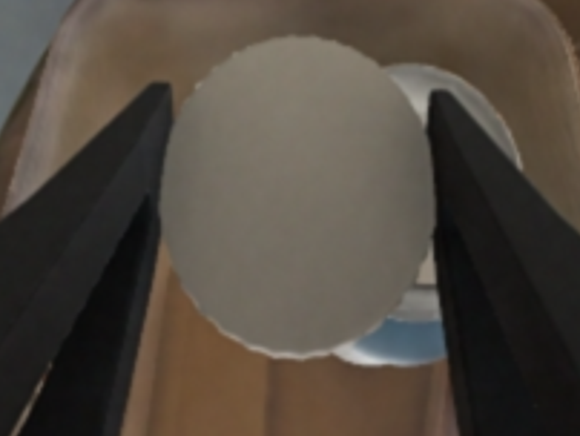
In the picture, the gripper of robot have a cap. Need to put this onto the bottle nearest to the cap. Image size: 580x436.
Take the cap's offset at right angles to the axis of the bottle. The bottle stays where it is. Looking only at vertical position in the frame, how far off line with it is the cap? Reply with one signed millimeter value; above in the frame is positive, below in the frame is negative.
-4 mm
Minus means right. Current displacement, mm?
20 mm
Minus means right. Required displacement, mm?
-20 mm
